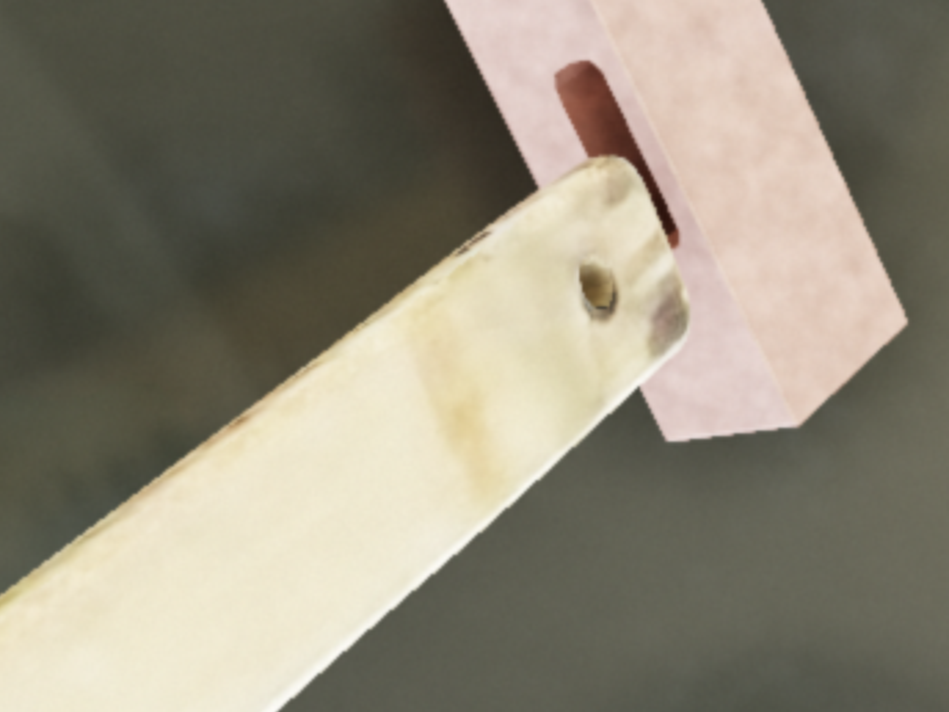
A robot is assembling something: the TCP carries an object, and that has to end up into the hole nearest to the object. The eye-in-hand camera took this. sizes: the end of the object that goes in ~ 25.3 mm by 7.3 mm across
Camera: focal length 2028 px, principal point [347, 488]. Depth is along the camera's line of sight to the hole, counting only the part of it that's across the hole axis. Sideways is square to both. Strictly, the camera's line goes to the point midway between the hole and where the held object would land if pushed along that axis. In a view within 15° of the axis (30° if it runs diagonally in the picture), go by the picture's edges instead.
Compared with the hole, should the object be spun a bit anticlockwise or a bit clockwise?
anticlockwise
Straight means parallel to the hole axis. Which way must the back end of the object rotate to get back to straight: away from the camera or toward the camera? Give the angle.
Away from the camera, 10°
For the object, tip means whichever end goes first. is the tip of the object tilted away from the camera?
yes
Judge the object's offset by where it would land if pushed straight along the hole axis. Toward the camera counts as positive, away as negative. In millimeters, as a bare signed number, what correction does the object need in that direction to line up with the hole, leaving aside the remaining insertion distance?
-6
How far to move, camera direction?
6 mm away from the camera.
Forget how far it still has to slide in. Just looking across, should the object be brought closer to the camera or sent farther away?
farther away
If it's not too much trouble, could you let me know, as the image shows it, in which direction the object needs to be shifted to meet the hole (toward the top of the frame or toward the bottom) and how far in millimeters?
Toward the top of the frame, 10 mm
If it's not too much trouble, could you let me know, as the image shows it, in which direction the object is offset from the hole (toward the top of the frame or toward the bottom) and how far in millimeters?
Toward the bottom of the frame, 10 mm
